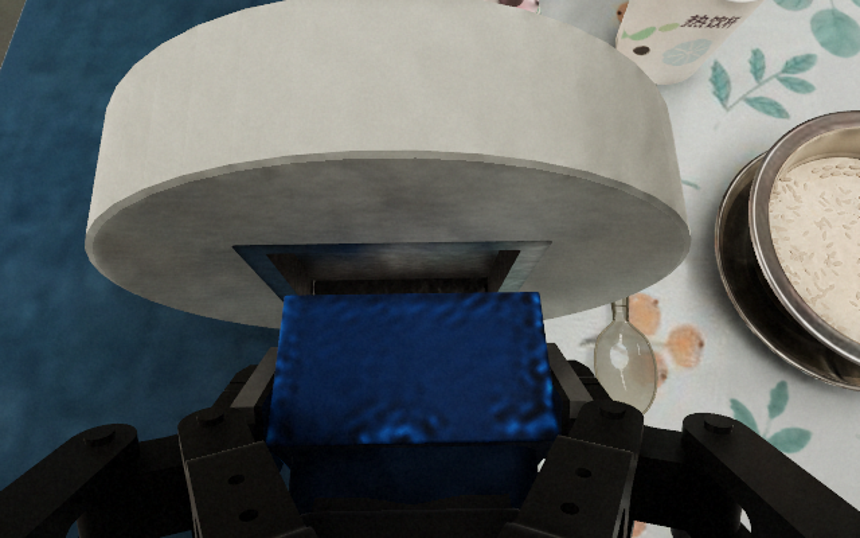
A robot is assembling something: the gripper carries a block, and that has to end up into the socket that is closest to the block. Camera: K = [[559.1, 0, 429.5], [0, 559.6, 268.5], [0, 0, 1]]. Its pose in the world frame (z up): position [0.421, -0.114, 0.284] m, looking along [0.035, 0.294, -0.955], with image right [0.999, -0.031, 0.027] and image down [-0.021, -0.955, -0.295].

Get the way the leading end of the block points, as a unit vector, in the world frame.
[0.01, 0.97, -0.24]
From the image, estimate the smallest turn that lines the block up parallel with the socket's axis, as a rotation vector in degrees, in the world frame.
[14, 0, 0]
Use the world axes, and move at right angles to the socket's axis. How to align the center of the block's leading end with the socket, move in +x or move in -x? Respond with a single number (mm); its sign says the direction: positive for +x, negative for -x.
-5
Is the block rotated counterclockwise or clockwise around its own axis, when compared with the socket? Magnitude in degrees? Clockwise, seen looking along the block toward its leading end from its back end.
counterclockwise, 1°
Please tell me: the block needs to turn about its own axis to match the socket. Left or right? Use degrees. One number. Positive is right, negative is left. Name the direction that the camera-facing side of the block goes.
+1
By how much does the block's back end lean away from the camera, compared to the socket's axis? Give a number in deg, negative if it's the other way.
-14
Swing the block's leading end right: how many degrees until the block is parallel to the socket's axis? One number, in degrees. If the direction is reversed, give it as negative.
-1
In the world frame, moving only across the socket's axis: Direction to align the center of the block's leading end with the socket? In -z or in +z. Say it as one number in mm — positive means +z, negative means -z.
-3
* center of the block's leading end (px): [414, 344]
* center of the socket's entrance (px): [397, 285]
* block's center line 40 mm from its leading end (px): [415, 489]
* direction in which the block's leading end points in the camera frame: [-0.02, -0.86, 0.51]
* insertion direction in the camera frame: [-0.03, -0.96, 0.29]
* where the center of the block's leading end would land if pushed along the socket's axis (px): [413, 282]
